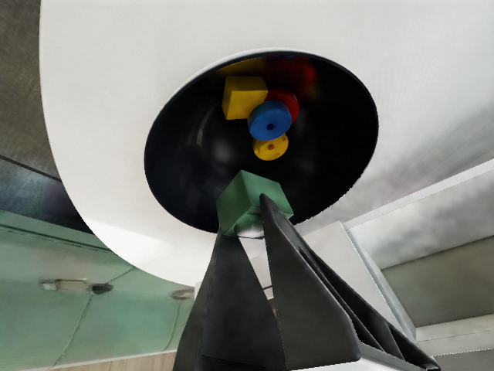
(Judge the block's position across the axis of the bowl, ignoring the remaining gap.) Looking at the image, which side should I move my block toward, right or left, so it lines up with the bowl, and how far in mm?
Right, 15.0 mm
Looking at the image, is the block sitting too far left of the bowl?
Yes
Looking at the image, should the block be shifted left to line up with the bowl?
No
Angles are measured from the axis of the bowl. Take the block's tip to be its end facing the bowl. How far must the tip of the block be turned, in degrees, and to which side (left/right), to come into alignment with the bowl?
4.9 degrees, right
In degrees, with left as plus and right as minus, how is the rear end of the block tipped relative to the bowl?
-4.9°
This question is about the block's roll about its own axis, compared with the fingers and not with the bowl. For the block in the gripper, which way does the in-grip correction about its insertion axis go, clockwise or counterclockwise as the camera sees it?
clockwise
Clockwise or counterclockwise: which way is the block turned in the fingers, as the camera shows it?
counterclockwise
